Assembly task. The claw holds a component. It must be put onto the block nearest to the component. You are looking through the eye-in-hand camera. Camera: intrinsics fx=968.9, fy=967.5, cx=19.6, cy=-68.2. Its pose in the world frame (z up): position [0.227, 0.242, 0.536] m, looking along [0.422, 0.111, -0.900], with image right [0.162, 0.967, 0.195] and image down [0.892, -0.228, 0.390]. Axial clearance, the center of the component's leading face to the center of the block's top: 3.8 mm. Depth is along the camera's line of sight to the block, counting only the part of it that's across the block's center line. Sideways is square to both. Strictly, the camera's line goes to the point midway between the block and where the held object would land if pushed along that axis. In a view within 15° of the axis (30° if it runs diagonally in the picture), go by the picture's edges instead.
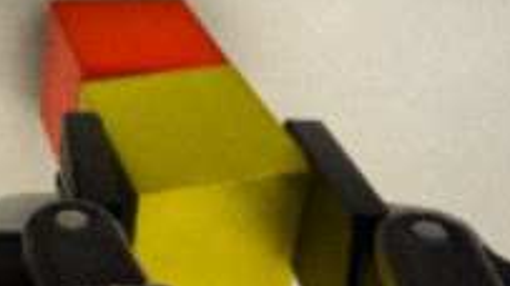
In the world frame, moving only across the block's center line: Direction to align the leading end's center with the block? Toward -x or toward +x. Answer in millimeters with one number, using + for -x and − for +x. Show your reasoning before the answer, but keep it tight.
Move to the right ≈ 0.5 mm, along [-0.29, 0.96, 0.00]
Move further from the camera ≈ 2.7 mm, along [0.96, 0.29, 0.00]
x: 0.5 × -0.29 + 2.7 × 0.96 = 2.4 mm
Final answer: -2.4
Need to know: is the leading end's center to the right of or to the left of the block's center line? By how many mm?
Left, 0.5 mm
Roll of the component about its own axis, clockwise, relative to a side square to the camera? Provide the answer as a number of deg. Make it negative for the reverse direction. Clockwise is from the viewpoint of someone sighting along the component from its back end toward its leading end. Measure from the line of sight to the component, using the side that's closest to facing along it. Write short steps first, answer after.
Across its leading end, its midline runs from [75, 150] to [224, 129]
Square to the camera, that would run from [82, 178] to [220, 100]
So it's rolled about 28° clockwise
Final answer: +28
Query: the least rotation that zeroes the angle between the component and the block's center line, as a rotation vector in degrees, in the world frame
[2, -3, 0]
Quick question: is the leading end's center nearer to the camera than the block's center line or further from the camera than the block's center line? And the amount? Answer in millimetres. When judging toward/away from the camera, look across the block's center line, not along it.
Nearer, 2.7 mm
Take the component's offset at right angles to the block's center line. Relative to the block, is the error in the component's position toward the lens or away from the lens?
Toward the lens
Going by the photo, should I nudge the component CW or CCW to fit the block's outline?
Nudge it 3° CW.
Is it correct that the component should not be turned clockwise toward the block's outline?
No
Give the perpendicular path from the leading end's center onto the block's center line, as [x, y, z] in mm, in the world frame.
[2.4, 1.3, 0.0]
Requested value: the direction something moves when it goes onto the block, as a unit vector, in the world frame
[0.00, 0.00, -1.00]
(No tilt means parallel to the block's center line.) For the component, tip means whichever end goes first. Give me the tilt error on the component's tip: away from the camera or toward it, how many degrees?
Toward the camera, 4°
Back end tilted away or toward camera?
away
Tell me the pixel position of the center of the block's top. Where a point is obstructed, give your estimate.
[152, 136]
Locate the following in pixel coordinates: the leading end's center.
[151, 139]
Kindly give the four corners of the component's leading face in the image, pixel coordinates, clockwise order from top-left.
[79, 81], [234, 62], [215, 191], [72, 214]
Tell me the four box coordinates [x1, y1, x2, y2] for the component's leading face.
[72, 62, 234, 214]
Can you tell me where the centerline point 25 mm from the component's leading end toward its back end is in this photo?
[205, 234]
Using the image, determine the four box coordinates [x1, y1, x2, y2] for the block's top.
[70, 65, 238, 205]
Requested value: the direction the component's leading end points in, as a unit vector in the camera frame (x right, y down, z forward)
[-0.24, -0.43, 0.87]
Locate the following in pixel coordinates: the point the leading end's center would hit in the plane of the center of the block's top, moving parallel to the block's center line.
[145, 128]
